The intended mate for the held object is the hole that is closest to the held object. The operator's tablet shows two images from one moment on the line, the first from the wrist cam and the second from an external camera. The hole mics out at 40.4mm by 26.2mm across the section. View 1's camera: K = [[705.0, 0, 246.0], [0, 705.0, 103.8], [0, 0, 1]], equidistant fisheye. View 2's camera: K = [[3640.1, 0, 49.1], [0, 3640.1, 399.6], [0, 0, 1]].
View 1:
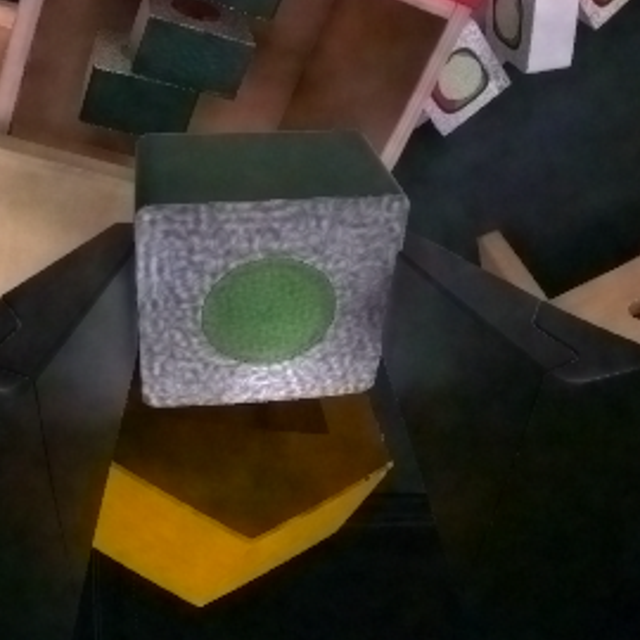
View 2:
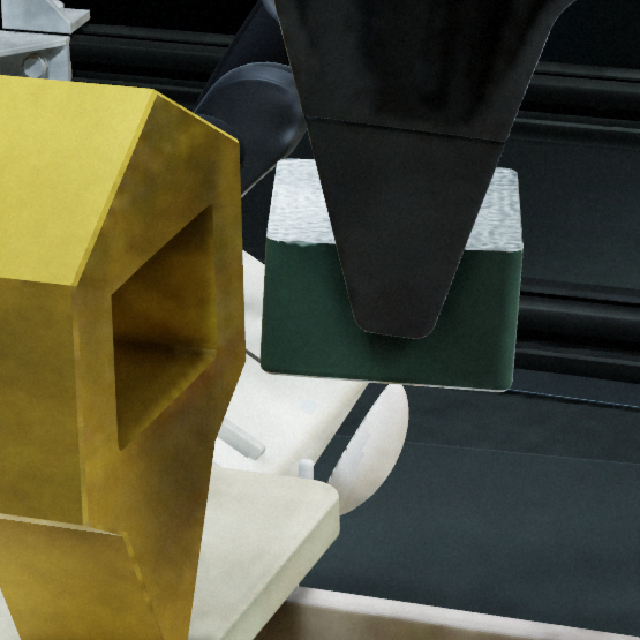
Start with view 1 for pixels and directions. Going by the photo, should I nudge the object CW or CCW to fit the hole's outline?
Nudge it 2° CCW.

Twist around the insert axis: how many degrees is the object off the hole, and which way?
2°, clockwise

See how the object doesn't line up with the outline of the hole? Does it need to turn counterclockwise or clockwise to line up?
counterclockwise

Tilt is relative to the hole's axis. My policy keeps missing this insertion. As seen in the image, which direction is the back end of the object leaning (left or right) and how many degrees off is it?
Left, 18 degrees

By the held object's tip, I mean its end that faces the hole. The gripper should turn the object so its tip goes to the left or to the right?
So the tip goes to the left.

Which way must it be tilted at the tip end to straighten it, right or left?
left

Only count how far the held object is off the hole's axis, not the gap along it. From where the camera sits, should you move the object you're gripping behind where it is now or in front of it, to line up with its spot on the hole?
Behind

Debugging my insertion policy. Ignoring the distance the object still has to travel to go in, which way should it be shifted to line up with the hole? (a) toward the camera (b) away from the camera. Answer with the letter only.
b

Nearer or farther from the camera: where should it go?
farther

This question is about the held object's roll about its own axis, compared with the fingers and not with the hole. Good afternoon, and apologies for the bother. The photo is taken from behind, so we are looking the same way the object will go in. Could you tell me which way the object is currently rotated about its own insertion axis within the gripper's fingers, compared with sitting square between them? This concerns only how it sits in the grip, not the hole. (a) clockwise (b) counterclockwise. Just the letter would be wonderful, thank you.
b

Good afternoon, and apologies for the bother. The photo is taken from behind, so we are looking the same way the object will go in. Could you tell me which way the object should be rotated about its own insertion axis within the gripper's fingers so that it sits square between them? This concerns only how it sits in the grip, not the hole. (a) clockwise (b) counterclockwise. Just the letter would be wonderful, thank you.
a

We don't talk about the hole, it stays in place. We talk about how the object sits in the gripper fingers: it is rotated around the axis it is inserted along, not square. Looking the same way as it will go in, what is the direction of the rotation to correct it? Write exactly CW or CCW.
CW
